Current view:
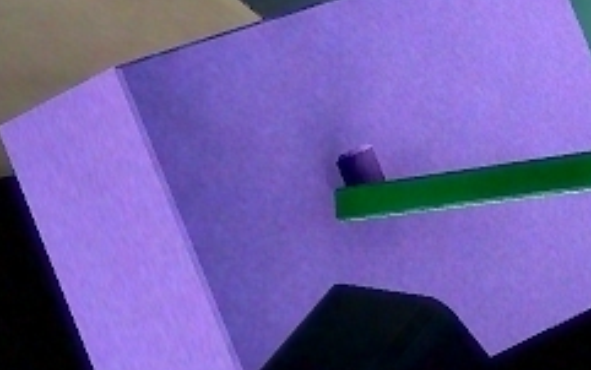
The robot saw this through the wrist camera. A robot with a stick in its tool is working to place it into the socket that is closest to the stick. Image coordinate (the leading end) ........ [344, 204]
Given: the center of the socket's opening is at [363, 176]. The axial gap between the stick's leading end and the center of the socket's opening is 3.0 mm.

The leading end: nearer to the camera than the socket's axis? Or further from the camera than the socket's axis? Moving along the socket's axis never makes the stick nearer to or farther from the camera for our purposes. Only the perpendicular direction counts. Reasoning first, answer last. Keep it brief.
Leading end at [344, 204], socket at [363, 176]
Gap along the axis ≈ 3.0 mm
Pushed straight in, it lands at [333, 208]
Its miss has a component of 38.1 px nearer to the camera
Scale that way ≈ 4.48 px/mm
Offset = 38.1 / 4.48 = 8.5 mm
So: nearer

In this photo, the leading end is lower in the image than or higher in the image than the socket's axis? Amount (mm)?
lower, 3.5 mm

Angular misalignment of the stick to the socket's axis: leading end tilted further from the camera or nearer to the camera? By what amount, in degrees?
further, 2 degrees

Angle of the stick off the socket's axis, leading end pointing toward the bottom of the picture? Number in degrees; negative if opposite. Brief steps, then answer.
Leading end at [344, 204]
50 mm back along its center line: [556, 174]
If it were straight, that would be at [551, 128]
The difference has a component of 45.3 px toward the bottom of the picture
At about 6.5 px/mm, that's 45.3 / 6.5 = 7.0 mm
Its rear end leans asin(7.0 / 50) = 8° that way, so its leading end points toward the top of the picture
So: -8

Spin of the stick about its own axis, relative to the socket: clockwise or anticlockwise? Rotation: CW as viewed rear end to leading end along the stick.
clockwise
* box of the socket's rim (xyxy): [334, 141, 391, 212]
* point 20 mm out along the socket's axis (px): [438, 148]
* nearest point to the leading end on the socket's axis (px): [374, 172]
